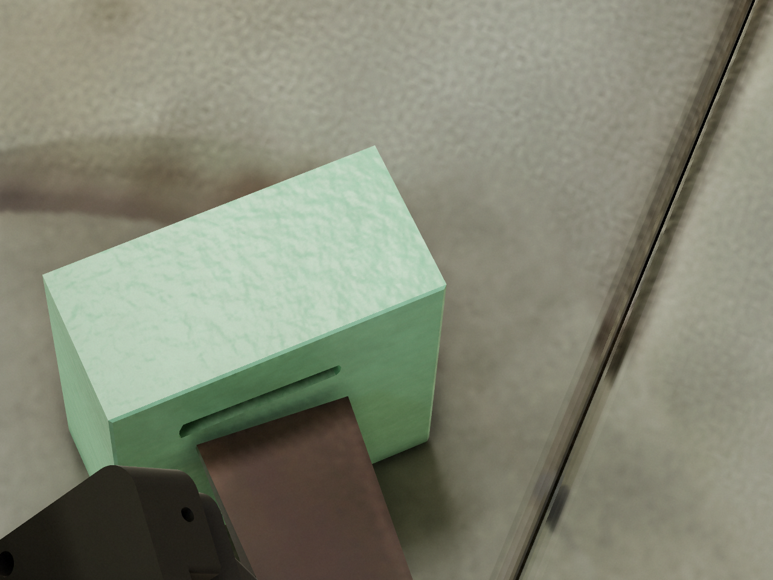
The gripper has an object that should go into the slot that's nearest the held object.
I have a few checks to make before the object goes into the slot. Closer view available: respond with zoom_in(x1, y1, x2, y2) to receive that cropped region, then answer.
zoom_in(180, 240, 520, 580)
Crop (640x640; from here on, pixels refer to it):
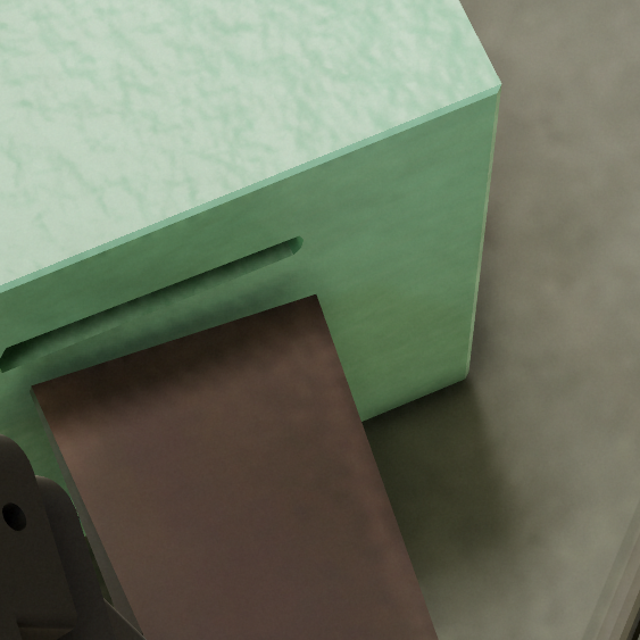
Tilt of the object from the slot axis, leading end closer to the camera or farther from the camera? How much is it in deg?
closer, 3°
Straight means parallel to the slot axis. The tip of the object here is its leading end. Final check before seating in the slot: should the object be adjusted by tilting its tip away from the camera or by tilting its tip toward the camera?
It should be adjusted by tilting its tip 3° away from the camera.
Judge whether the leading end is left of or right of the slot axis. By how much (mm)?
right, 0.2 mm
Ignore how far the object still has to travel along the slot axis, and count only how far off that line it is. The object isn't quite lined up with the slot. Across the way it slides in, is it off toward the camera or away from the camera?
away
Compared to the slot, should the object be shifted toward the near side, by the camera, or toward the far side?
Toward the near side, 6.3 mm.
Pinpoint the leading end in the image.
(173, 341)
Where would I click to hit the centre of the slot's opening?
(151, 300)
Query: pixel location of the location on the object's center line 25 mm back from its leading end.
(257, 564)
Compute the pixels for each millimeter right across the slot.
10.0
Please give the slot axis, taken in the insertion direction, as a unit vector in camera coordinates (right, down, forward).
[-0.42, -0.83, 0.38]
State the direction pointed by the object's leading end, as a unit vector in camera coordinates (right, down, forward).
[-0.35, -0.87, 0.34]
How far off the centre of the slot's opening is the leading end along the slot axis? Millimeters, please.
2.5 mm
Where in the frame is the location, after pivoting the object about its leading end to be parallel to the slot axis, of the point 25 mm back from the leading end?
(274, 553)
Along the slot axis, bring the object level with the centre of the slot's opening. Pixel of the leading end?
(163, 320)
